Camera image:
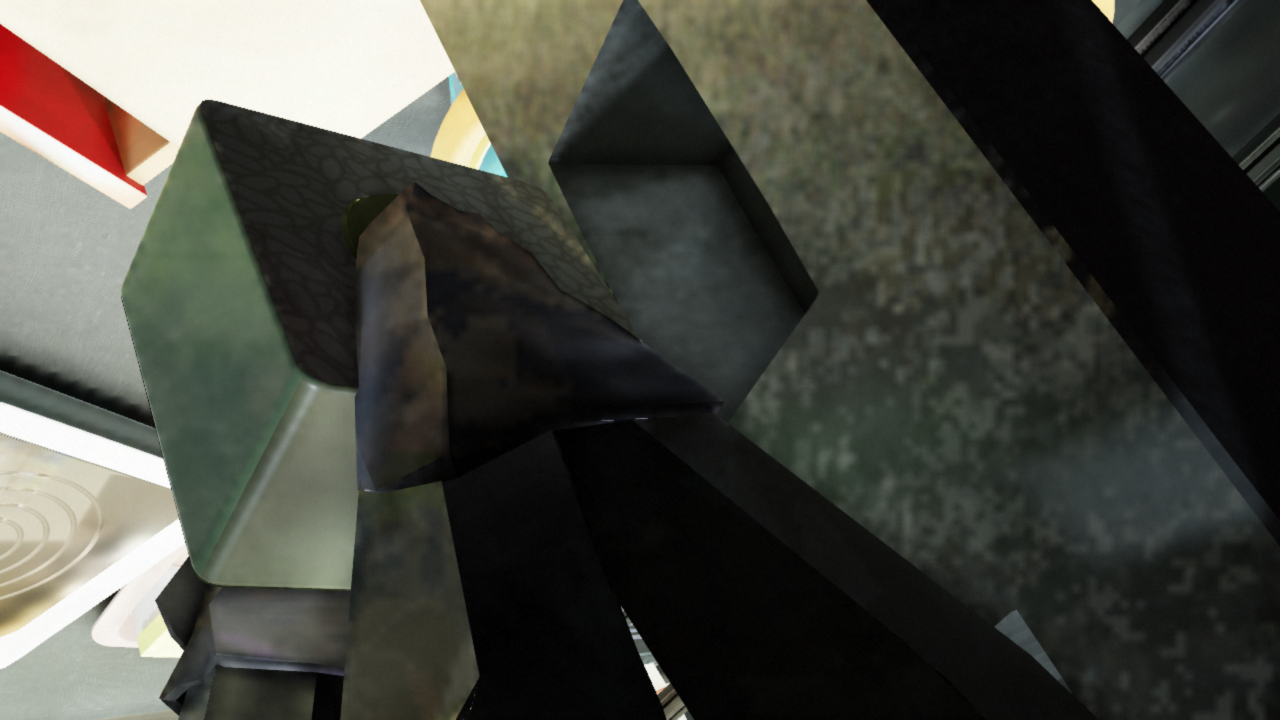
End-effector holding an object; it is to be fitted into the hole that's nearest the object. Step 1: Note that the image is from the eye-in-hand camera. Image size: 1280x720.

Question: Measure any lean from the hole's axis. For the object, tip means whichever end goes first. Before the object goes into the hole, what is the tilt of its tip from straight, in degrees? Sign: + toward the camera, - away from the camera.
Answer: -6°
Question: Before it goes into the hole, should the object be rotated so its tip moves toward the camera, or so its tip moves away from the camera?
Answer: It should be rotated so its tip moves toward the camera.
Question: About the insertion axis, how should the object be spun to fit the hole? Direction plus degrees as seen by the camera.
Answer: CW 9°
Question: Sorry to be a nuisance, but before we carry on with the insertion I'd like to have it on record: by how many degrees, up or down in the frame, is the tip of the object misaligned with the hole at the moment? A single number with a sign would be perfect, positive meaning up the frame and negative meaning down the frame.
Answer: -12°
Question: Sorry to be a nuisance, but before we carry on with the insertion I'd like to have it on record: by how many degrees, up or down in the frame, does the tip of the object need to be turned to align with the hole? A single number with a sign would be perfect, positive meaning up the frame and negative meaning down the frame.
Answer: +12°
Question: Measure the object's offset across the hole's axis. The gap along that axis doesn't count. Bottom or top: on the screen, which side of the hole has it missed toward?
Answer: bottom
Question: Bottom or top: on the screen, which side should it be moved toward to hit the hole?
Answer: top
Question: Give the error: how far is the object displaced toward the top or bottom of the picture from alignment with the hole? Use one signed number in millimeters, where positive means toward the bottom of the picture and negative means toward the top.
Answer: +15.0 mm
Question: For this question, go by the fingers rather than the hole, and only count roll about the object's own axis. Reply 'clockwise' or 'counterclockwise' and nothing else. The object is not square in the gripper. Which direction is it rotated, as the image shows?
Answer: counterclockwise
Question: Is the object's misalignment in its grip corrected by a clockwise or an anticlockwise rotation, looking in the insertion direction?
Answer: Clockwise
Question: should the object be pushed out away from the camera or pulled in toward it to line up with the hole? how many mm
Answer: pulled in toward the camera, 11.1 mm
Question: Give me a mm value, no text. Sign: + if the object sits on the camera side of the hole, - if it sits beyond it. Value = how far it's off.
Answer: -11.1
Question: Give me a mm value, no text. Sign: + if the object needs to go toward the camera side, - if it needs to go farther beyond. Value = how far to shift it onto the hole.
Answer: 11.1
